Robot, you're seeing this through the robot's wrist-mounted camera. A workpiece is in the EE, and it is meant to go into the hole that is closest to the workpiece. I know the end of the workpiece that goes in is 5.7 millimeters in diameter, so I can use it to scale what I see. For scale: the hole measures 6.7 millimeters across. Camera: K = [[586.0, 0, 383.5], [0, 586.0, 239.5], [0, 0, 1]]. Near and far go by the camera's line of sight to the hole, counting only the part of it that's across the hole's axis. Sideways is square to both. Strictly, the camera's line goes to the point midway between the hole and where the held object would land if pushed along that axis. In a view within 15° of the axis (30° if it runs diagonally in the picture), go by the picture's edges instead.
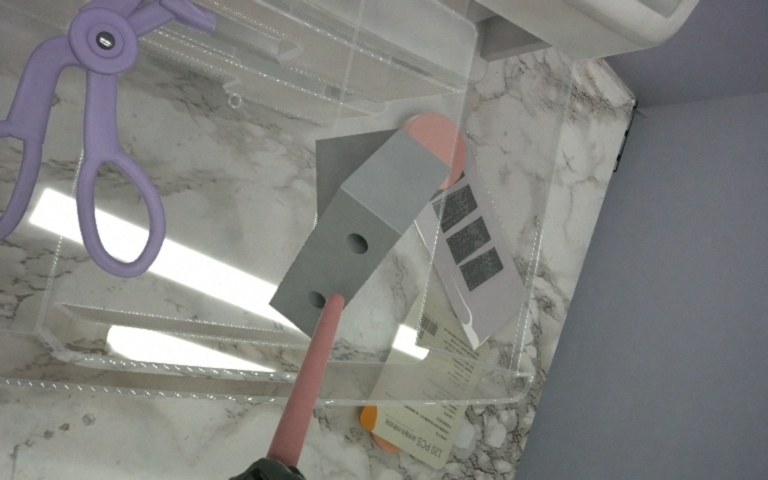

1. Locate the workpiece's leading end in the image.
(336, 298)
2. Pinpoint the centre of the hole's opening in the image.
(357, 243)
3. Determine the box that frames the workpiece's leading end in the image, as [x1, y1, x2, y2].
[328, 291, 345, 304]
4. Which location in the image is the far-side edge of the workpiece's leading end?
(332, 302)
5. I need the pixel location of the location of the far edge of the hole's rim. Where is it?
(351, 250)
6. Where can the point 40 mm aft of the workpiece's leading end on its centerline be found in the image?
(292, 428)
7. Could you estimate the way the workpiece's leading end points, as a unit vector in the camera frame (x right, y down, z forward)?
[0.18, -0.63, 0.76]
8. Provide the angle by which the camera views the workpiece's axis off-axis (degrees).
47 deg
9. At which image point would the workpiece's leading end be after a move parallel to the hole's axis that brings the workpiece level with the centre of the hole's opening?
(358, 271)
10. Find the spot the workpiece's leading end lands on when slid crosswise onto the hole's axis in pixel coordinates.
(334, 269)
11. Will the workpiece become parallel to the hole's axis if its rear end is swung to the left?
yes
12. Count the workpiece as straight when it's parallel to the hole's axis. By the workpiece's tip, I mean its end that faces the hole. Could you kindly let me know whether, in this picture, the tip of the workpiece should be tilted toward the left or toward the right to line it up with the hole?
The tip should be tilted toward the right.
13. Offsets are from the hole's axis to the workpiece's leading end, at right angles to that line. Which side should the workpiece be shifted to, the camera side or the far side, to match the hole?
The camera side, 8 mm.
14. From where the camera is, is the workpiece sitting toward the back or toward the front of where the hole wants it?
back
